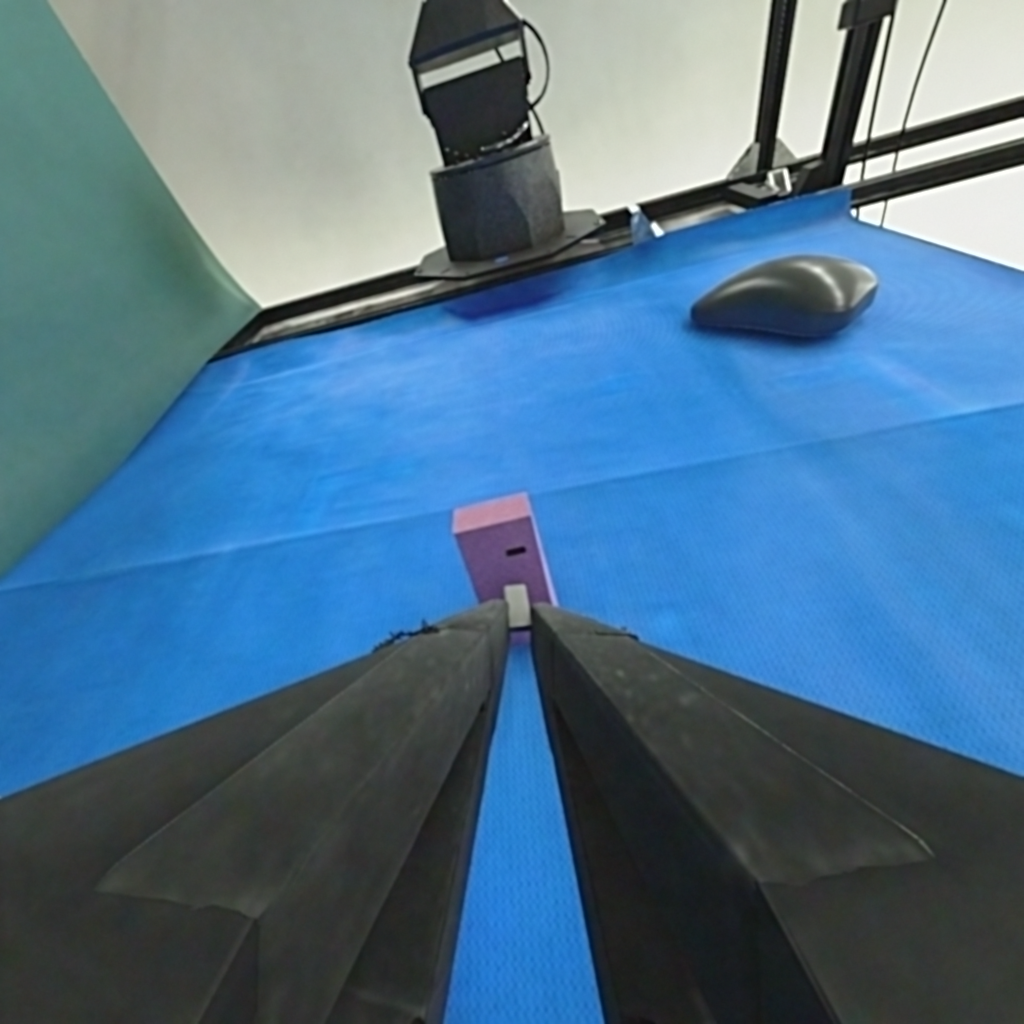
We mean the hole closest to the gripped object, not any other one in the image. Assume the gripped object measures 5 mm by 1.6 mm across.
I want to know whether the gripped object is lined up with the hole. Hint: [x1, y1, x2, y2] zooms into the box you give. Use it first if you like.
[400, 480, 590, 670]
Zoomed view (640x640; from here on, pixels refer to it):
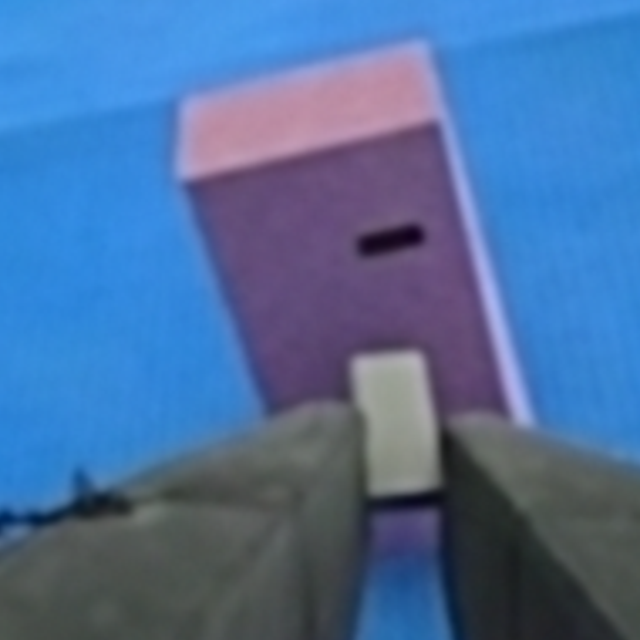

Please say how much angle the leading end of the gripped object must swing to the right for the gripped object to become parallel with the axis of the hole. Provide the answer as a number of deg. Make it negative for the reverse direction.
1

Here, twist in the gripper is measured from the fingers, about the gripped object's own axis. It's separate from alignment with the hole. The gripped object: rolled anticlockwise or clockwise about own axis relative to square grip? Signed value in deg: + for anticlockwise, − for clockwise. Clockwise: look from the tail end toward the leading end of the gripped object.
1

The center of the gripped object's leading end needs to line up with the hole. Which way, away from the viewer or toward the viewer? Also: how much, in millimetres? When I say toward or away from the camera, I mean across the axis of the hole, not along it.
4.5 mm away

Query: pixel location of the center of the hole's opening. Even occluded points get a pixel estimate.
(389, 240)

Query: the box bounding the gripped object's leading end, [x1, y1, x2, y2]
[349, 352, 421, 375]

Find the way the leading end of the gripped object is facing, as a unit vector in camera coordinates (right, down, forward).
[-0.09, -0.49, 0.87]

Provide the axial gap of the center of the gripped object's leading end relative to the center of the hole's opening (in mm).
20.8

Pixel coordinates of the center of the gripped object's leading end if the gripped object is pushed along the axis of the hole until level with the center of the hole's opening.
(364, 199)
